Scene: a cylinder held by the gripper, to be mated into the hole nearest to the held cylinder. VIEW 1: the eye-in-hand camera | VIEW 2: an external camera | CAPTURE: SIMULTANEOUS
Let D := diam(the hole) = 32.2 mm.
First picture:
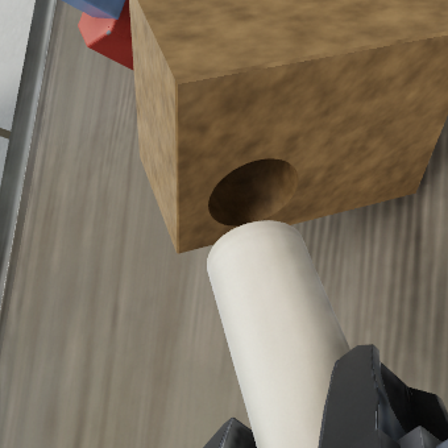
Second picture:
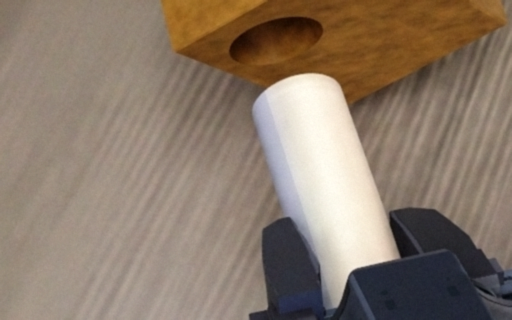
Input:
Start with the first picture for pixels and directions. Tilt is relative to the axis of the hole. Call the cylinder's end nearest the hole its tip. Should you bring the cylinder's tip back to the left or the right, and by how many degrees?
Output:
The left, 4°
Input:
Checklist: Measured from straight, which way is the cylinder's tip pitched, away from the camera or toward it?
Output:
The tip is pitched 9° away from the camera.
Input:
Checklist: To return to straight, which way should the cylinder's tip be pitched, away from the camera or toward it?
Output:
The tip should be pitched 9° toward the camera.
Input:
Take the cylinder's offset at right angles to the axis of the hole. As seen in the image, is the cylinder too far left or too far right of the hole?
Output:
Too far left
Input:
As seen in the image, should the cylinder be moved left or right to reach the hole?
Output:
Right
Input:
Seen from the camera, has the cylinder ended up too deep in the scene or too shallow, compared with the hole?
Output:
Too shallow
